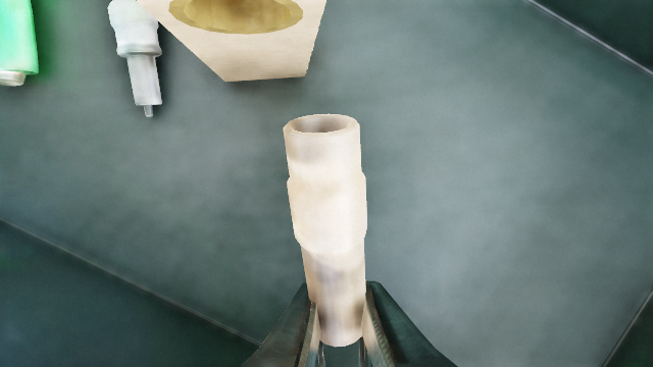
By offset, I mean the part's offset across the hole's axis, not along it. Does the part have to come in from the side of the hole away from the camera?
No

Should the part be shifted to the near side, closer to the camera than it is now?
No

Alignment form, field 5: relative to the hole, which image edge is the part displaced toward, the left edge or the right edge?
Right edge

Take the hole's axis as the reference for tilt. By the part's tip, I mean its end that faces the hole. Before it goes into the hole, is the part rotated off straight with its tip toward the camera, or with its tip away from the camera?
It's rotated with its tip toward the camera.

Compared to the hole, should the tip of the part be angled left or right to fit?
Right.

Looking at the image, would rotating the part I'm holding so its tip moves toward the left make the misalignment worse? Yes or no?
Yes

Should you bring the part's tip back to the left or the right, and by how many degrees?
The right, 2°
